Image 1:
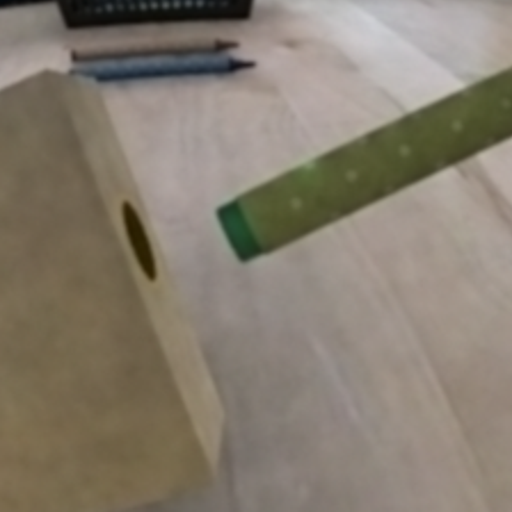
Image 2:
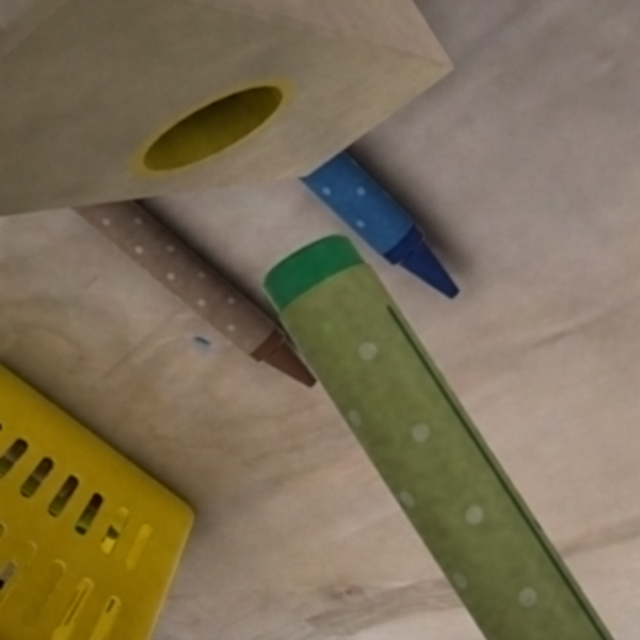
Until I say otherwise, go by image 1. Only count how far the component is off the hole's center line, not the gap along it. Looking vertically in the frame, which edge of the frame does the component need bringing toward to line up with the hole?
The top edge

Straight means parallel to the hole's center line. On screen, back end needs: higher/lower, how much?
Lower, 7°

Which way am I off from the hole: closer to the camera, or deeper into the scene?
Closer to the camera.

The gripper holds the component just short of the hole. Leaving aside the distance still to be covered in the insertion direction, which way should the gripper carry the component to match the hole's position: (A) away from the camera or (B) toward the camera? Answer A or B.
A

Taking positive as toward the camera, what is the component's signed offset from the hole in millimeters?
+1.1 mm
